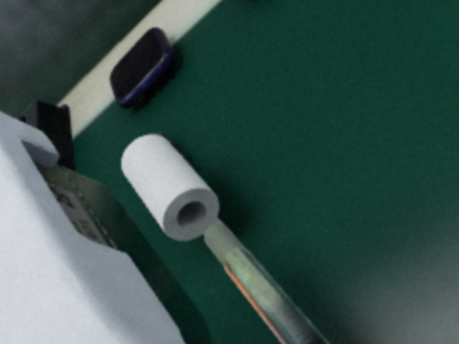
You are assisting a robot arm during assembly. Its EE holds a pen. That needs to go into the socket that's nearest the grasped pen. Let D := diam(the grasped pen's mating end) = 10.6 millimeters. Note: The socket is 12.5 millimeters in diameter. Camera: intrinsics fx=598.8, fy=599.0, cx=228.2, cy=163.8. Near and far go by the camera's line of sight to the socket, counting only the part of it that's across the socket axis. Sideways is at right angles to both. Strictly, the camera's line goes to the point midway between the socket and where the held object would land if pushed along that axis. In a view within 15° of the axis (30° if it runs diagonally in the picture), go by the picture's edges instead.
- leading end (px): (214, 232)
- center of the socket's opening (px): (191, 214)
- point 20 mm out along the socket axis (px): (214, 243)
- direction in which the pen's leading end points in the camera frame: [-0.47, -0.47, 0.75]
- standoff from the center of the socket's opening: 19.7 mm
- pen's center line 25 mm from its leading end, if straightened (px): (247, 273)
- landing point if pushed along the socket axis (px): (192, 205)

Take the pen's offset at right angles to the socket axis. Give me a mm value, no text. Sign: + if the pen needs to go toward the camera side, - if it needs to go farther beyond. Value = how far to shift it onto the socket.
-4.0

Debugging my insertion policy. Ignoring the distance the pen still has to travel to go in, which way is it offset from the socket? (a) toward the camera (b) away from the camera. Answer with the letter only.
a

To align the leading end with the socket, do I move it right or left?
left

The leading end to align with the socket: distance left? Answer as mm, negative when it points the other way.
2.6
